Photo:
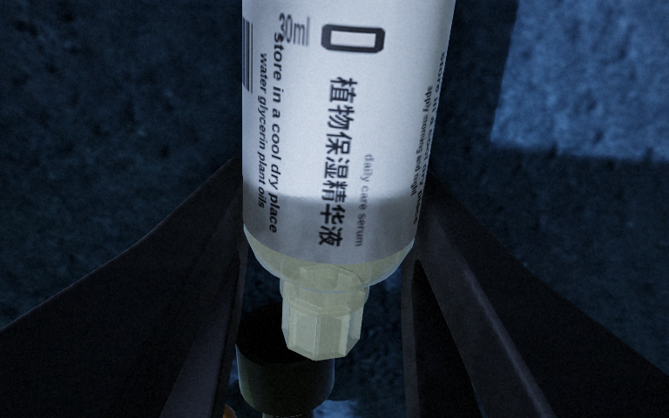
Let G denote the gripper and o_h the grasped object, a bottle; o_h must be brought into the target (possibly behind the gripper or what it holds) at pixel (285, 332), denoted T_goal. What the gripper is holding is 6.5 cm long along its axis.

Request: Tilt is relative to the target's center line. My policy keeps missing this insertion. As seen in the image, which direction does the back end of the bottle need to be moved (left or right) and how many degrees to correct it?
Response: Left, 3.7 degrees
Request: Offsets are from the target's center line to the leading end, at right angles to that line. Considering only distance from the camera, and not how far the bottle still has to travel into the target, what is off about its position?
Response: It is too close to the camera
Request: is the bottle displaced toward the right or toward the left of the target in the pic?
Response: toward the right
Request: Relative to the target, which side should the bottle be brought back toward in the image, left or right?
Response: Left
